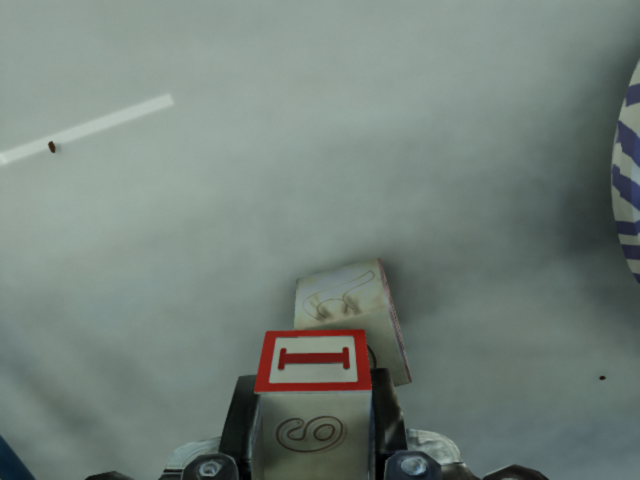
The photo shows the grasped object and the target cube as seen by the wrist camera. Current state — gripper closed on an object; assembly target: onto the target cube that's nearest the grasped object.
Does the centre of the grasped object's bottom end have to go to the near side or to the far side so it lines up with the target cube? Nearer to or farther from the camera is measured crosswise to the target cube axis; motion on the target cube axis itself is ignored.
Near side
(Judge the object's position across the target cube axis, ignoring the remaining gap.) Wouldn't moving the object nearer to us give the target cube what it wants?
Yes
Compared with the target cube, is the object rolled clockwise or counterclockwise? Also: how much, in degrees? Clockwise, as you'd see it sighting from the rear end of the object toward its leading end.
Clockwise, 17°
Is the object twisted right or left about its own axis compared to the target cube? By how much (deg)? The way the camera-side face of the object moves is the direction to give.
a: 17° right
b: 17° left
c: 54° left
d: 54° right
a
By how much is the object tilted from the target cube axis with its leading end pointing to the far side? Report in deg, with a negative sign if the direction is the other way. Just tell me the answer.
+5
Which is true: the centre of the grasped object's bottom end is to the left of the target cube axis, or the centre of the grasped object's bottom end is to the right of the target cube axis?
Left
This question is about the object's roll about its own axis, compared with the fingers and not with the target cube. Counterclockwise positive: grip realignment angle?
+2°
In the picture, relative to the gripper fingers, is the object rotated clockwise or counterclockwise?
It's rotated clockwise.
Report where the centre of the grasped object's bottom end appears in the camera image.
[315, 372]
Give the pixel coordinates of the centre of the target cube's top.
[354, 358]
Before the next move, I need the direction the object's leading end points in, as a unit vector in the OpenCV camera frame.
[0.00, -0.37, 0.93]
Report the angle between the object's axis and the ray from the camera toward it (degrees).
35°
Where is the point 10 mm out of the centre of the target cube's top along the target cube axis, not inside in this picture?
[356, 379]
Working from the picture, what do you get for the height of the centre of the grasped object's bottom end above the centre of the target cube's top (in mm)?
2.4 mm
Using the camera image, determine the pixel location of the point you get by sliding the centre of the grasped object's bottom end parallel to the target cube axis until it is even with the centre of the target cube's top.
[315, 367]
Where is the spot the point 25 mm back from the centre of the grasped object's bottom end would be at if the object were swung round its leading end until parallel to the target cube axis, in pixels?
[315, 433]
